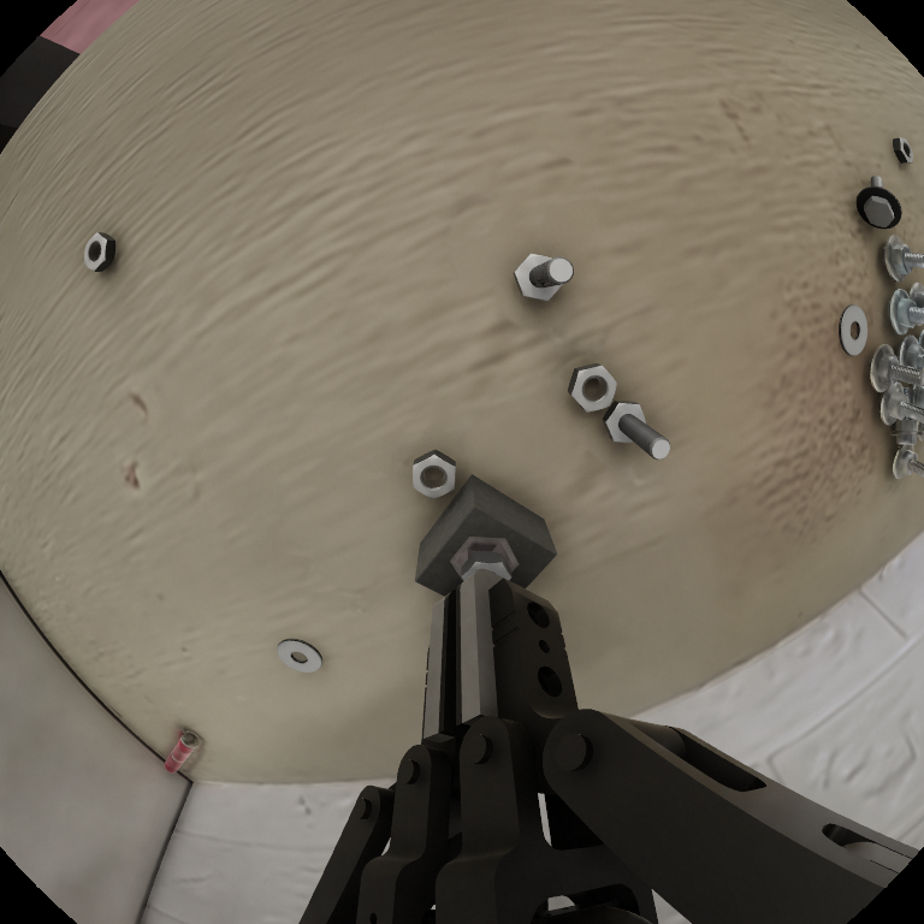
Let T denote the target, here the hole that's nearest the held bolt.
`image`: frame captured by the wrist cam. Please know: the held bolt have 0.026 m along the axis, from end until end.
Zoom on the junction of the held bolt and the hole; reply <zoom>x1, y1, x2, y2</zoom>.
<zoom>410, 490, 540, 620</zoom>
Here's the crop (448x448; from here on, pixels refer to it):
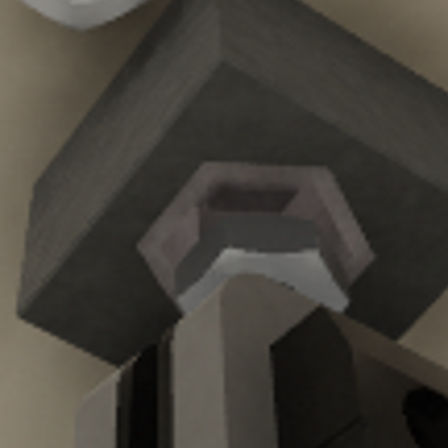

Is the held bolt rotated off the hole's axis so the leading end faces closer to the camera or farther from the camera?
closer
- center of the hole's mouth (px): (256, 252)
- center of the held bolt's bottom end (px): (260, 266)
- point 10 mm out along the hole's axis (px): (265, 329)
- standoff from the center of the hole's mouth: 2.3 mm
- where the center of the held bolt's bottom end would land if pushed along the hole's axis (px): (259, 250)
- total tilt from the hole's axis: 11°
